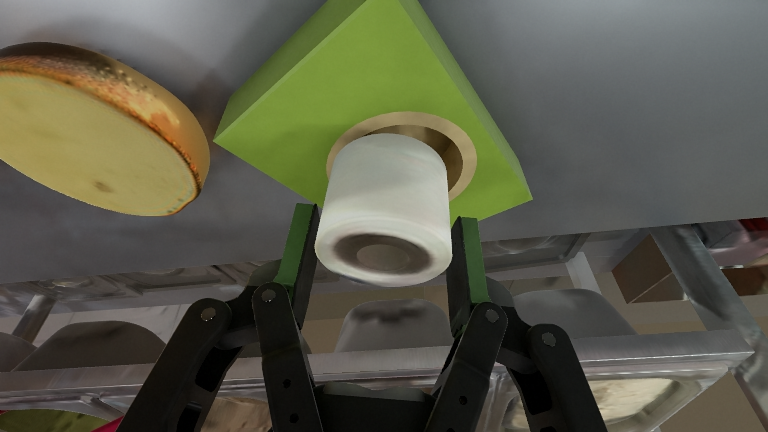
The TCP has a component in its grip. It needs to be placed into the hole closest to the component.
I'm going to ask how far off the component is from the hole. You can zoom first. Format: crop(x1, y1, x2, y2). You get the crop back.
crop(230, 10, 540, 320)
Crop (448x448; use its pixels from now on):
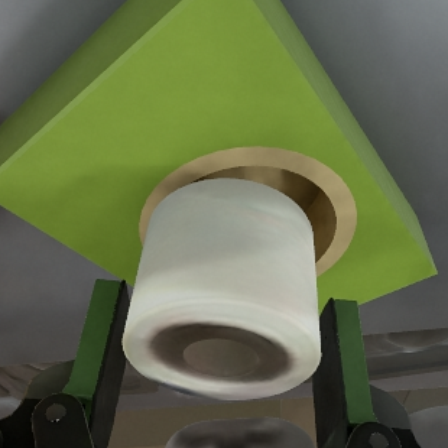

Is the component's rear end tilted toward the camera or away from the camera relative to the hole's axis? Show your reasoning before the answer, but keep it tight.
If it were straight, the component would be seen about 48° from end-on
It's seen about 47° from end-on
Its rear end leans 48 - 47 = 1° toward the camera, so its leading end points away from the camera
Final answer: Toward
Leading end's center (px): [229, 242]
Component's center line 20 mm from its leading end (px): [226, 287]
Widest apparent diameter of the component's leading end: 165 px
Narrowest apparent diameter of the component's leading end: 116 px
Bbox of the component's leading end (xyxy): [147, 176, 312, 292]
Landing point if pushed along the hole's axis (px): [229, 235]
